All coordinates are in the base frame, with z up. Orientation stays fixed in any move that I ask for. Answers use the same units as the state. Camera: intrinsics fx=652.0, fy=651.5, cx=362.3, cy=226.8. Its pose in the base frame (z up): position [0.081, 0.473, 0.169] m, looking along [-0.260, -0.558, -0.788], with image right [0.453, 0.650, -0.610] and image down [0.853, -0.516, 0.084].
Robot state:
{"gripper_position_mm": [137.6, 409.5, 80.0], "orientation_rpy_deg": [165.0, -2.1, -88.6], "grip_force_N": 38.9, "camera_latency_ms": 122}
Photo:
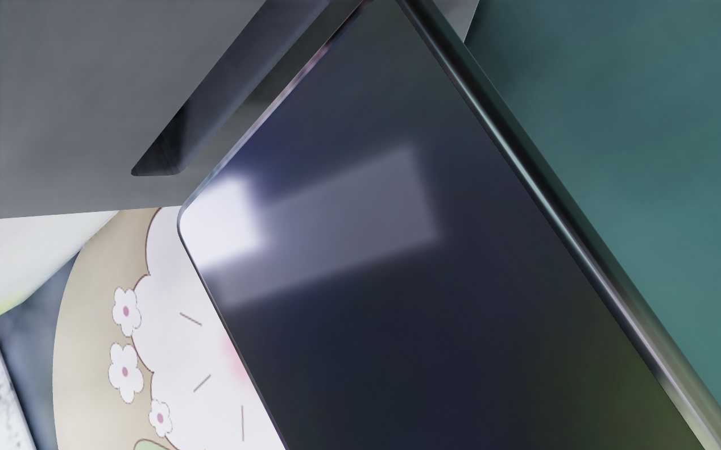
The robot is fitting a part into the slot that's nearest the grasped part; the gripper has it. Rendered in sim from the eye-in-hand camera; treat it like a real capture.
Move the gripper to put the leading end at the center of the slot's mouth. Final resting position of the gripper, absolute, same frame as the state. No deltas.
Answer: [124.0, 405.2, 78.5]
